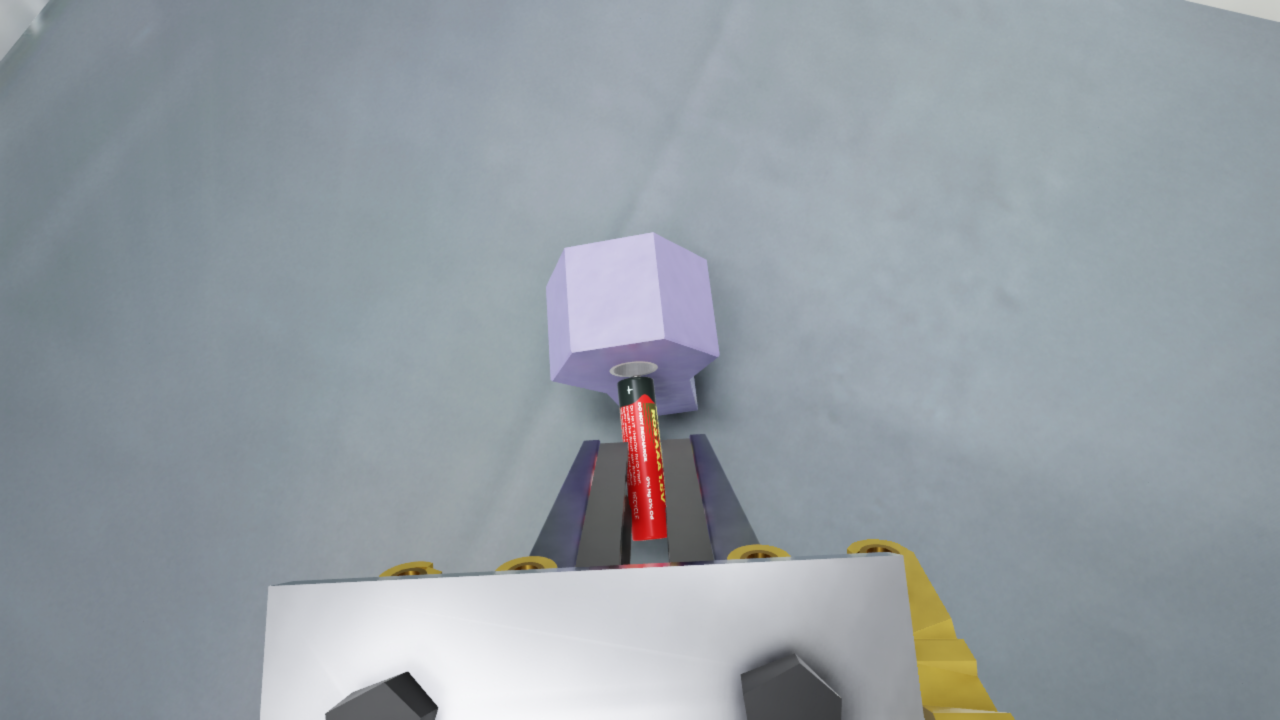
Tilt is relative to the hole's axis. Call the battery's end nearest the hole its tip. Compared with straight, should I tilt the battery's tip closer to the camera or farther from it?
Farther from the camera.
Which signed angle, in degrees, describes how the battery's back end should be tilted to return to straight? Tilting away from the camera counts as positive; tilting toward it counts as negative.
-5°
